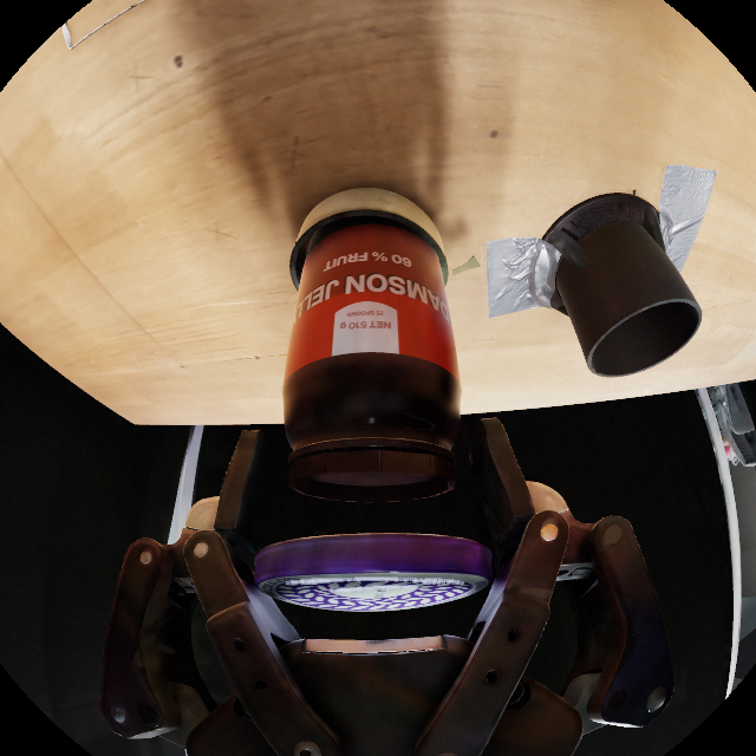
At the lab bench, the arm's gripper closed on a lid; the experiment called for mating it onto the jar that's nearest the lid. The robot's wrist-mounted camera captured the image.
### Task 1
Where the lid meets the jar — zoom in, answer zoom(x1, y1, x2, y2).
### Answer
zoom(180, 340, 580, 740)
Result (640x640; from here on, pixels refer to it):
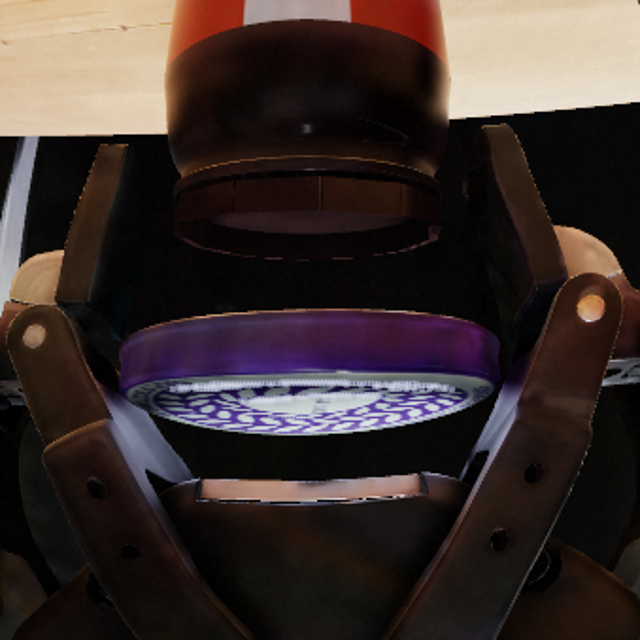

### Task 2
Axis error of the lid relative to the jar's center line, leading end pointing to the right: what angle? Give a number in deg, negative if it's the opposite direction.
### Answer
-1

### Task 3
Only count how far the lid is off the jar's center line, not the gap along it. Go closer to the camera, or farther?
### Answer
Farther.

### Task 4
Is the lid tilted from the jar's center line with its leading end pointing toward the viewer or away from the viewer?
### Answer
Away

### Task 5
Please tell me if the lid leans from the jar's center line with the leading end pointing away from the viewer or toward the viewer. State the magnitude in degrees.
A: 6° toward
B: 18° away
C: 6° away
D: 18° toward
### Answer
B

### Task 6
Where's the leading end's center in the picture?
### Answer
[309, 371]

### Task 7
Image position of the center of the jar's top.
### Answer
[308, 241]

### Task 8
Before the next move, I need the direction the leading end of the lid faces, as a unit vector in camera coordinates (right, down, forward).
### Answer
[-0.03, -0.67, 0.74]

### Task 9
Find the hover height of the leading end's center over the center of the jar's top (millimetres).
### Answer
28

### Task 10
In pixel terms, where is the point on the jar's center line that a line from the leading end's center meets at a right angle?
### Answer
[309, 365]

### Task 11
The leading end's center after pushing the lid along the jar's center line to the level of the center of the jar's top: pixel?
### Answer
[309, 224]
